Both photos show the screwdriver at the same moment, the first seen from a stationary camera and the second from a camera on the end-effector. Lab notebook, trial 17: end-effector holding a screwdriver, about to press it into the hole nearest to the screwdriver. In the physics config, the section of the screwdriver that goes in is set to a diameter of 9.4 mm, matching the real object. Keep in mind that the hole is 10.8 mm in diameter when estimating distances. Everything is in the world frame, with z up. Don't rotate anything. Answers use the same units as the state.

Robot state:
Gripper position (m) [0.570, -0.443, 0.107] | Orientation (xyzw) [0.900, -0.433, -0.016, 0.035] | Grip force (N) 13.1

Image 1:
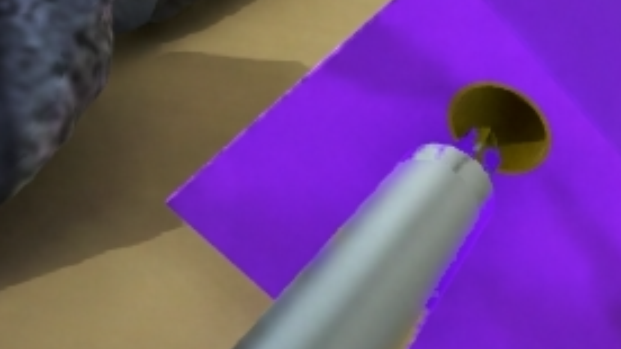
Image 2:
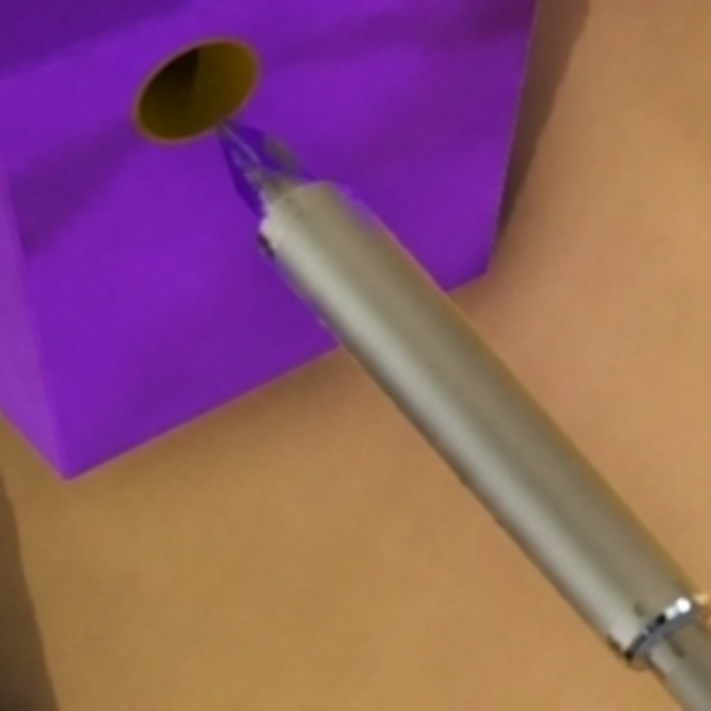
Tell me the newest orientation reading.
[0.900, -0.433, -0.016, 0.035]
